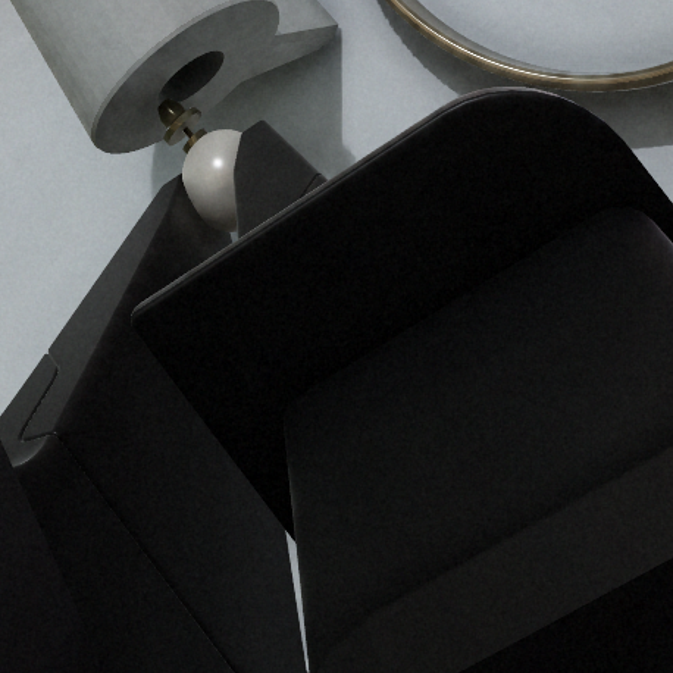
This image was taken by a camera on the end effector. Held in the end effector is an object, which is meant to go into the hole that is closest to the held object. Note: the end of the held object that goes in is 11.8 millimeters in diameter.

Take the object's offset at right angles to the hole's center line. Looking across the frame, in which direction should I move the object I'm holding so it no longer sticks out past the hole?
To the right.
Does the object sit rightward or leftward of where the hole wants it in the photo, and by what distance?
Leftward, 5.7 mm
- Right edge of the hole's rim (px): (223, 53)
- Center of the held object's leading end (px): (162, 103)
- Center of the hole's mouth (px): (191, 78)
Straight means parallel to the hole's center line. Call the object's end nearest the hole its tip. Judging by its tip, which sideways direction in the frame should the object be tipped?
Right
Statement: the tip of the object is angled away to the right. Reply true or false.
false
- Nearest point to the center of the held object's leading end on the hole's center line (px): (196, 85)
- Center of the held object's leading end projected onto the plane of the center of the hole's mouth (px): (157, 96)
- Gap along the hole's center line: 1.3 mm
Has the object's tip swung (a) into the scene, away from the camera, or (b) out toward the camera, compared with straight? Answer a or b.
b
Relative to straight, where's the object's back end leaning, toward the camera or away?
It's leaning away from the camera.
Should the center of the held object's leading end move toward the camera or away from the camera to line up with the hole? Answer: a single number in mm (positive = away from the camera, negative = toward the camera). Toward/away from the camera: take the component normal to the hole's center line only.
3.0
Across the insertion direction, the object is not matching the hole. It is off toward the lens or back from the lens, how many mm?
Toward the lens, 3.0 mm.
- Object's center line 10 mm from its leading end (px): (208, 156)
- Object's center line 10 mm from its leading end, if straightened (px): (201, 161)
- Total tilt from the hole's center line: 8°
